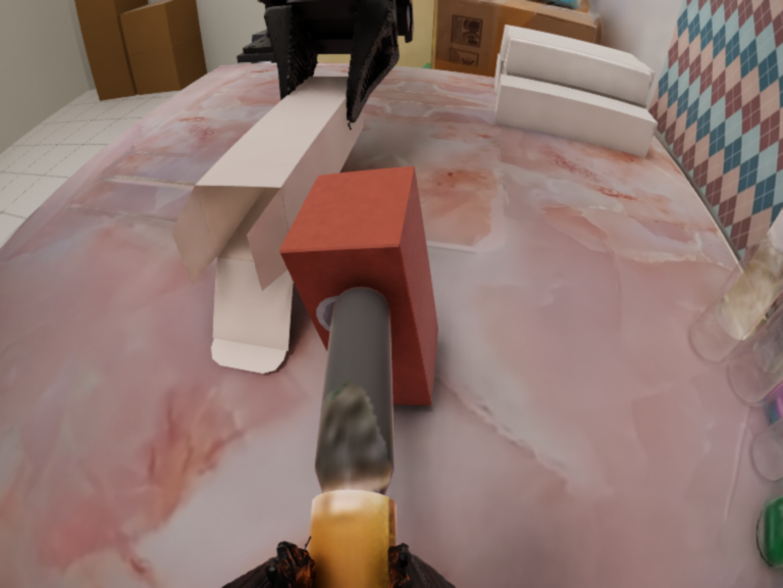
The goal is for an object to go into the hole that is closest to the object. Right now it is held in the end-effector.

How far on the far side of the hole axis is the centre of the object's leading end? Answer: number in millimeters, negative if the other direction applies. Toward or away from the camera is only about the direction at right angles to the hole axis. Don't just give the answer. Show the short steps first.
Leading end at x=361, y=307, hole at x=350, y=319
Gap along the axis ≈ 2.5 mm
Pushed straight in, it lands at x=363, y=301
Its miss has a component of 20.8 px closer to the camera
Scale that way ≈ 2.07 px/mm
Offset = 20.8 / 2.07 = 10.0 mm
=> -10.0

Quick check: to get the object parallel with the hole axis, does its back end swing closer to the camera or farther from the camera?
farther

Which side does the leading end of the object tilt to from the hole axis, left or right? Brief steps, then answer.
Leading end at x=361, y=307
50 mm back along its center line: x=353, y=465
If it were straight, that would be at x=322, y=475
The difference has a component of 27.2 px right
At about 4.66 px/mm, that's 27.2 / 4.66 = 5.8 mm
Its back end leans asin(5.8 / 50) = 7° that way, so its leading end points left
=> left
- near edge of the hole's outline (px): x=354, y=301
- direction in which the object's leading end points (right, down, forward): [-0.02, -0.63, 0.78]
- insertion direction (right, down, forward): [0.14, -0.73, 0.67]
